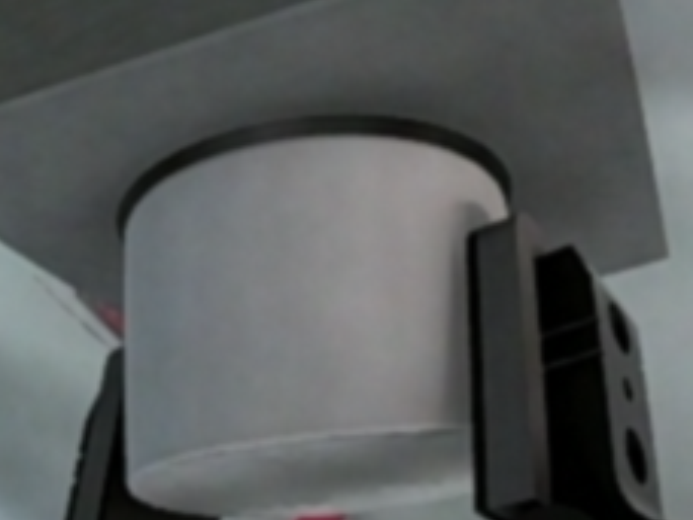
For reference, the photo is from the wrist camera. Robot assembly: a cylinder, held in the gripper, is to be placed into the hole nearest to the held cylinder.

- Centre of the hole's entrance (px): (315, 222)
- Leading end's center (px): (315, 228)
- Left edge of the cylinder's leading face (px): (129, 243)
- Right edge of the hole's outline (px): (510, 200)
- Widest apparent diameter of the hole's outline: 396 px
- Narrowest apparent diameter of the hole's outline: 181 px
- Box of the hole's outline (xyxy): [116, 114, 511, 299]
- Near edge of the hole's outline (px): (305, 116)
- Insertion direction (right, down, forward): [-0.11, -0.80, 0.59]
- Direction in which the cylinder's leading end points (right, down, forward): [-0.09, -0.81, 0.58]
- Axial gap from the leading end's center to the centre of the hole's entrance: 3.3 mm
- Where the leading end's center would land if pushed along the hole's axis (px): (313, 208)
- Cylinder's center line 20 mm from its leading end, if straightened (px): (329, 360)
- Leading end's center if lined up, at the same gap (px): (318, 242)
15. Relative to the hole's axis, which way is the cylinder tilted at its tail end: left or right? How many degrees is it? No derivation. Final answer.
1 deg left
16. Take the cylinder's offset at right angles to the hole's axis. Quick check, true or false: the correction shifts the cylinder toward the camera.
False
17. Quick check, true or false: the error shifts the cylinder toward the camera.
True
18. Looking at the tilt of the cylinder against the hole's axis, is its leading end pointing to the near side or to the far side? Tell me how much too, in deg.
1 deg to the near side
